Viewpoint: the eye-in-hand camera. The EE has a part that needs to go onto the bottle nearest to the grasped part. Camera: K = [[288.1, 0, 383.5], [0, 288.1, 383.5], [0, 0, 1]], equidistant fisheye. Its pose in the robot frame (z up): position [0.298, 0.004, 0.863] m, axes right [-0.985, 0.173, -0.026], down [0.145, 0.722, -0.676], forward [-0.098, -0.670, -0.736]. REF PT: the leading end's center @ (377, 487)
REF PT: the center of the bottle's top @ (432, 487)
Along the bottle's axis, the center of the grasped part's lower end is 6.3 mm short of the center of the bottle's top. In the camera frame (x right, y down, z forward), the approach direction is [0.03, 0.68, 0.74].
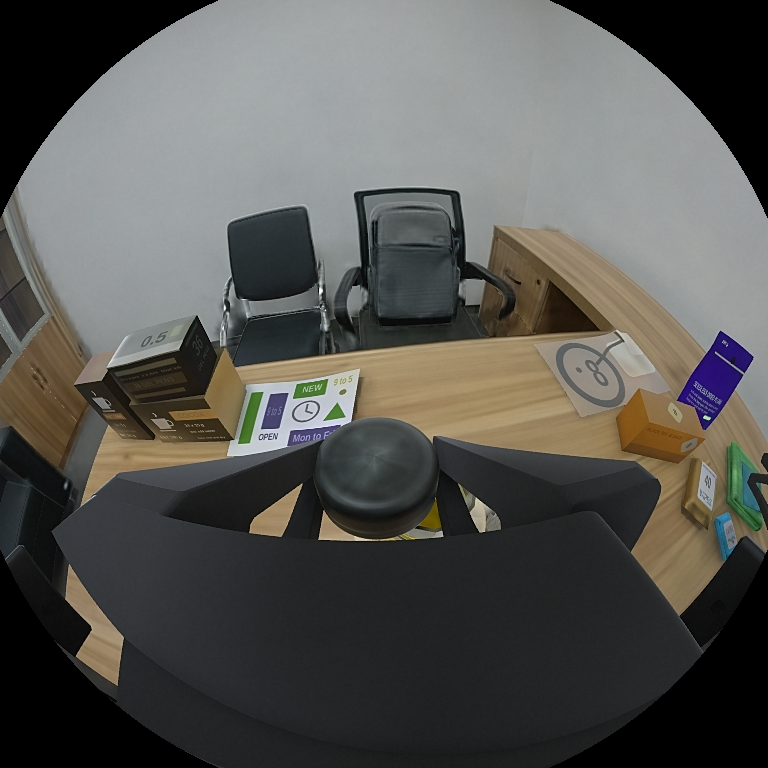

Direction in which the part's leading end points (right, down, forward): [0.04, 0.81, 0.59]
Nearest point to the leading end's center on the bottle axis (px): (434, 481)
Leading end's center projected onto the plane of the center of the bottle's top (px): (378, 493)
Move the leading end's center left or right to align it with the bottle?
Right
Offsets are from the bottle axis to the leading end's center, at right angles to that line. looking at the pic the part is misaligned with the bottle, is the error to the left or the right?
to the left
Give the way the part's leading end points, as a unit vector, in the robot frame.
[0.02, 0.19, -0.98]
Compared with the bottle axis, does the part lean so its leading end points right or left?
Right
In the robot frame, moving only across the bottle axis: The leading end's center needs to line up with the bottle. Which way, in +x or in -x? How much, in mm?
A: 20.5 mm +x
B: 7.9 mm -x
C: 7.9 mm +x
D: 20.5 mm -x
D
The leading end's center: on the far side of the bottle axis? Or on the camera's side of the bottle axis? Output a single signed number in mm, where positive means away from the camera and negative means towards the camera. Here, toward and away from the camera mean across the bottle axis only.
-4.7
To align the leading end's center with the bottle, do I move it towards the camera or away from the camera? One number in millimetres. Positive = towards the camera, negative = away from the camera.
-4.7
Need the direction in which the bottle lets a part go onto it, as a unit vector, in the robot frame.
[0.00, 0.00, -1.00]
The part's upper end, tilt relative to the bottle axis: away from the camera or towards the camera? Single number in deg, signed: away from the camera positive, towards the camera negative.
11
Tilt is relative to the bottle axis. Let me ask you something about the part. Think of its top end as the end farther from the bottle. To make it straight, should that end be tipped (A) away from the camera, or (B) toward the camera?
B
